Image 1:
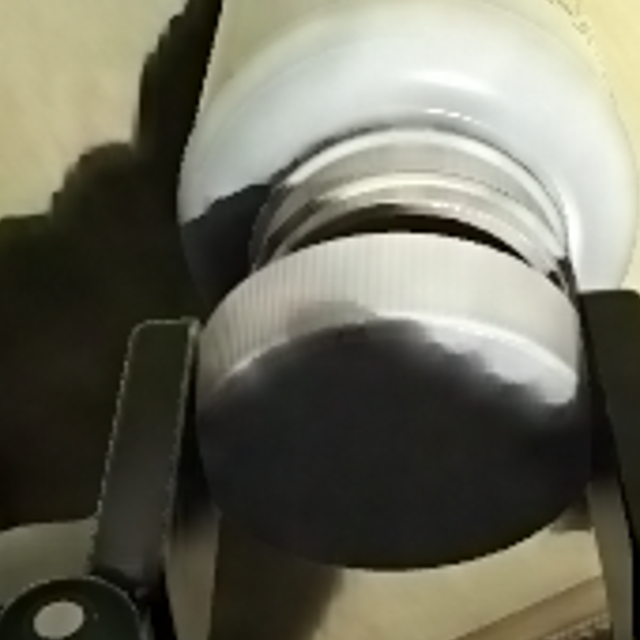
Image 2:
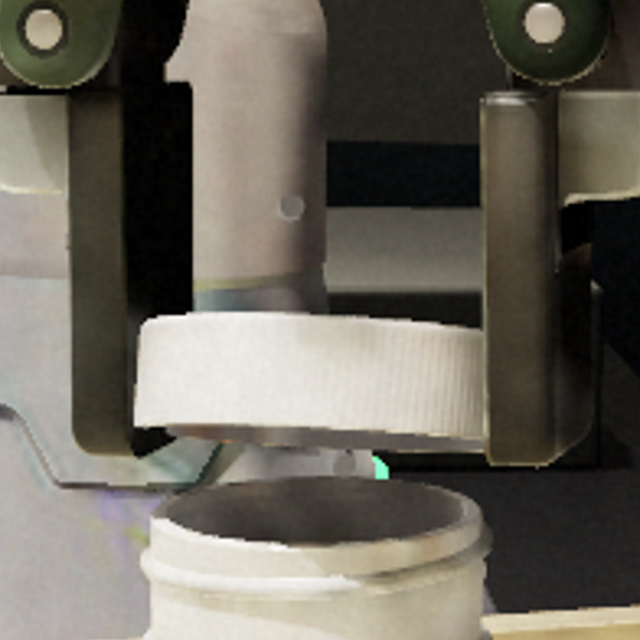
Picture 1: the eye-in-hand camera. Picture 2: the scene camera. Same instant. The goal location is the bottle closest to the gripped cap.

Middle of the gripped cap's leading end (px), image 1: (392, 371)
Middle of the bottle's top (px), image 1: (411, 342)
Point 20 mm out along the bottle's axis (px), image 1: (414, 458)
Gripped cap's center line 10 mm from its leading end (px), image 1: (396, 449)
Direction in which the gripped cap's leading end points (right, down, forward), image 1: [0.00, -0.68, 0.73]
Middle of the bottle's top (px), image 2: (316, 509)
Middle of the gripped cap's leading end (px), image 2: (327, 438)
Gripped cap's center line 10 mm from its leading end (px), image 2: (332, 343)
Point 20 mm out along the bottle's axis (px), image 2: (314, 322)
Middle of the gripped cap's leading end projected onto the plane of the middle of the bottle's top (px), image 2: (328, 514)
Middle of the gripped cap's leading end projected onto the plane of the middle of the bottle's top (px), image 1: (391, 328)

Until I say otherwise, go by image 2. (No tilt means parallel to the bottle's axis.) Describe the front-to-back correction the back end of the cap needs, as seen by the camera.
Leaning toward the camera

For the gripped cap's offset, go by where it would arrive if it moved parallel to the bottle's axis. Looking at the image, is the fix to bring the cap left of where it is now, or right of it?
The fix is to bring it left.

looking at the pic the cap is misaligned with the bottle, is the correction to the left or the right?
to the left

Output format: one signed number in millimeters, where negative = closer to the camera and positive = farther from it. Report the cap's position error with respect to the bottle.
-2.5

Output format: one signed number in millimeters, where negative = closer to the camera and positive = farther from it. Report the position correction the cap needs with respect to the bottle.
2.5

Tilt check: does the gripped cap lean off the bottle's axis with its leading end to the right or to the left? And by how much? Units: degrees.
Left, 3 deg

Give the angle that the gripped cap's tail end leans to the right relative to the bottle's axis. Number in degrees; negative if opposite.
3

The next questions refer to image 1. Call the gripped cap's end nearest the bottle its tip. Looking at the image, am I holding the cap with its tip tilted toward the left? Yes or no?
Yes

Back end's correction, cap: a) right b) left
b
